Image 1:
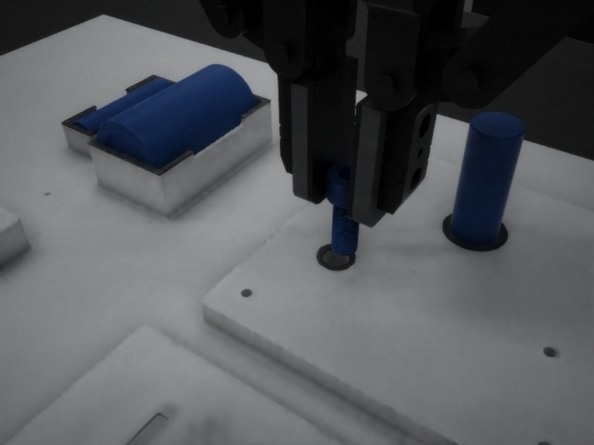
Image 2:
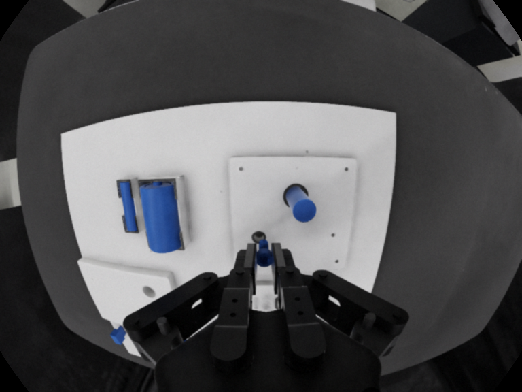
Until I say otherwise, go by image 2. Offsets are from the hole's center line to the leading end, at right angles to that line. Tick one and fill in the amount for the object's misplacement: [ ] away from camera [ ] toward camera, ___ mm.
Away from camera, 2 mm
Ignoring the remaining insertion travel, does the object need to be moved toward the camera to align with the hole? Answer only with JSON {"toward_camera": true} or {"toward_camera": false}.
{"toward_camera": true}
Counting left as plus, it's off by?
-4 mm
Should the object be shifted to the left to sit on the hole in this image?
Yes
